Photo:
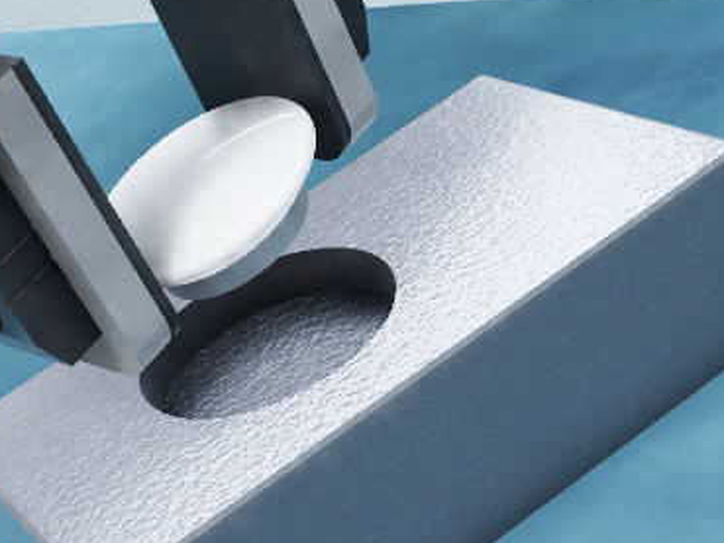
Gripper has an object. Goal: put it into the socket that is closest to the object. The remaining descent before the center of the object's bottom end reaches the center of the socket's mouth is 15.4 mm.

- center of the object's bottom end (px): (233, 236)
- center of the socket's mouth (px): (264, 329)
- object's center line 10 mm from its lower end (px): (185, 172)
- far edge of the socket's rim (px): (237, 272)
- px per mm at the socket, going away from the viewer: 4.1
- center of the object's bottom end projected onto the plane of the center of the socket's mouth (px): (286, 344)
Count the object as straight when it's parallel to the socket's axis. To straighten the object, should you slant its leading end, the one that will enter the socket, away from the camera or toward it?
toward
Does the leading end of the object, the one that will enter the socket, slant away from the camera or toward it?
away
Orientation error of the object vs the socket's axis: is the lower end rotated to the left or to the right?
right
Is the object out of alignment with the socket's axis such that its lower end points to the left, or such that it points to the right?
right
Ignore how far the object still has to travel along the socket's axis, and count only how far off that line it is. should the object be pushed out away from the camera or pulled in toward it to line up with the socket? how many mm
pushed out away from the camera, 5 mm
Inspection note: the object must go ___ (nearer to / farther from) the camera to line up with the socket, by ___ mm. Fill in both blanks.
Farther from, 5 mm
